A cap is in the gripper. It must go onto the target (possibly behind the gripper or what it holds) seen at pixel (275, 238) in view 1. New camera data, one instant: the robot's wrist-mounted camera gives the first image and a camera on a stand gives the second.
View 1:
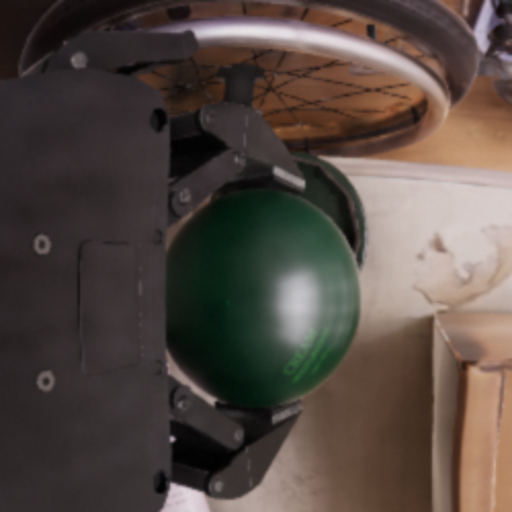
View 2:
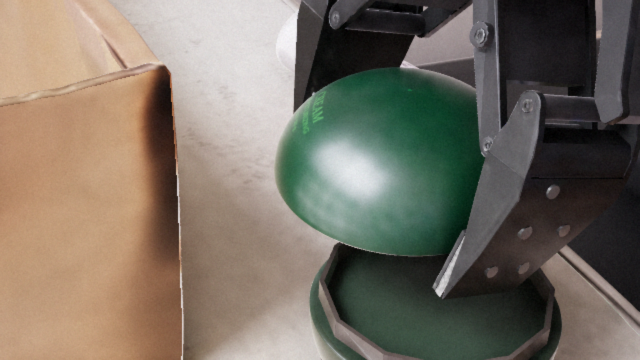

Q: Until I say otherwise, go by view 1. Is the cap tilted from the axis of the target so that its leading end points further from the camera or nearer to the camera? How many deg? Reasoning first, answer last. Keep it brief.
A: Leading end at (256, 298)
20 mm back along its center line: (238, 300)
If it were straight, that would be at (236, 303)
The difference has a component of 2.1 px nearer to the camera
At about 2.92 px/mm, that's 2.1 / 2.92 = 0.7 mm
Its back end leans asin(0.7 / 20) = 2° that way, so its leading end points further from the camera
Answer: Further, 2°
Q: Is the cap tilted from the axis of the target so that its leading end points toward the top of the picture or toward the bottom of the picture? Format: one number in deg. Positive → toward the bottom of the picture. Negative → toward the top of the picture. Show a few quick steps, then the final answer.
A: Leading end at (256, 298)
20 mm back along its center line: (238, 300)
If it were straight, that would be at (236, 303)
The difference has a component of 3.1 px toward the top of the picture
At about 3.29 px/mm, that's 3.1 / 3.29 = 0.9 mm
Its back end leans asin(0.9 / 20) = 3° that way, so its leading end points toward the bottom of the picture
Answer: 3
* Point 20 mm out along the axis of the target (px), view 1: (260, 235)
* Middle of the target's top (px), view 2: (437, 284)
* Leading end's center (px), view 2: (401, 173)
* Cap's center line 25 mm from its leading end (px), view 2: (408, 103)
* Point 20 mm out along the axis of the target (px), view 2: (445, 230)
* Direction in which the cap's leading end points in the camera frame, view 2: [-0.04, 0.80, 0.61]
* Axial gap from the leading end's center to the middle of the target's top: 26.4 mm
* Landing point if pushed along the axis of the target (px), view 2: (393, 244)
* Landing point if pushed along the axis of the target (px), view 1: (276, 293)
